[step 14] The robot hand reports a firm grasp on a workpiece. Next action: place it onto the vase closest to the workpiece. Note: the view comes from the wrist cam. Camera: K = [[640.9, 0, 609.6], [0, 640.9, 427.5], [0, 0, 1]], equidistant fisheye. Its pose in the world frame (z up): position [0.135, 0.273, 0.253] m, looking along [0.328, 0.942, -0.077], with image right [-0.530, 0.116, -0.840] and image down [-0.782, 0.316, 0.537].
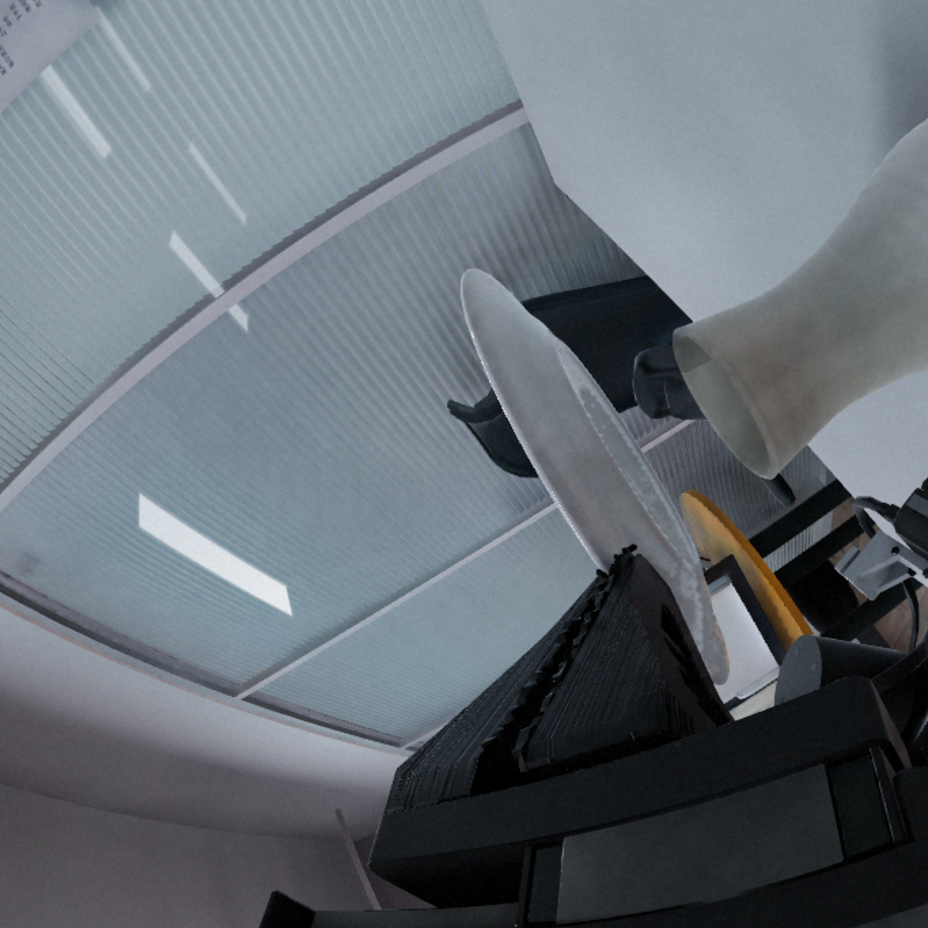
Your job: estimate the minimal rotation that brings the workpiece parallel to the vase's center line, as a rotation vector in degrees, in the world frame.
[10, -4, 0]

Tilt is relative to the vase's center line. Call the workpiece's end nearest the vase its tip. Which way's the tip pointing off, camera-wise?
Toward the camera.

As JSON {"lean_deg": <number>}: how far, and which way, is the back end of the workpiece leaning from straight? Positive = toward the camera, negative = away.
{"lean_deg": -10.5}

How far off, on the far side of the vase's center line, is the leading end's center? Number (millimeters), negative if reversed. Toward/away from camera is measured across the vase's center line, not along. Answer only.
1.3

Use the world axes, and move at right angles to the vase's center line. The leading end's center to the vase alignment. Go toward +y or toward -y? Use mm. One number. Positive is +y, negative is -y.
-0.5

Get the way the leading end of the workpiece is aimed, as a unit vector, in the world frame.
[-0.07, -0.17, -0.98]

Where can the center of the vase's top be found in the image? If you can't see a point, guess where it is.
[720, 406]

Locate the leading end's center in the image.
[631, 455]

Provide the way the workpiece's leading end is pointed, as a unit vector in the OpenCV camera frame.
[0.84, -0.53, -0.11]

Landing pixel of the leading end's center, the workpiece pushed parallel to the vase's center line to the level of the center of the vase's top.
[715, 400]

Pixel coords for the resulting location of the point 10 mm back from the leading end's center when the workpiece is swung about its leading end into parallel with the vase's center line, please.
[605, 471]
